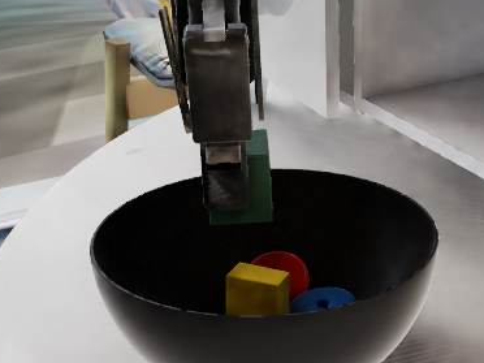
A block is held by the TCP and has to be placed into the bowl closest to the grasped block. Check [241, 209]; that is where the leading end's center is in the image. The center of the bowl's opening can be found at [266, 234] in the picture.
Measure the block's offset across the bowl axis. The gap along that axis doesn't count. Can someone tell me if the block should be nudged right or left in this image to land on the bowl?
It should be nudged right.
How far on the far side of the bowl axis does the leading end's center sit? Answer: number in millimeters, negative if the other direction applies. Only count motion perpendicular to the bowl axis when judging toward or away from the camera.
18.9
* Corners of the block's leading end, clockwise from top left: [210, 196], [270, 193], [273, 222], [210, 225]
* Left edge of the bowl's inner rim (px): [94, 241]
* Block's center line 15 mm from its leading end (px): [239, 181]
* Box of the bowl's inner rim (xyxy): [93, 169, 434, 315]
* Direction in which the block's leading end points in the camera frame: [0.00, 0.91, 0.42]
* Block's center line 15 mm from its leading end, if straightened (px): [239, 181]
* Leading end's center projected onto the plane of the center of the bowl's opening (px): [241, 219]
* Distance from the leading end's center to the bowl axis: 22.4 mm
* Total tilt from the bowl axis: 1.0 degrees
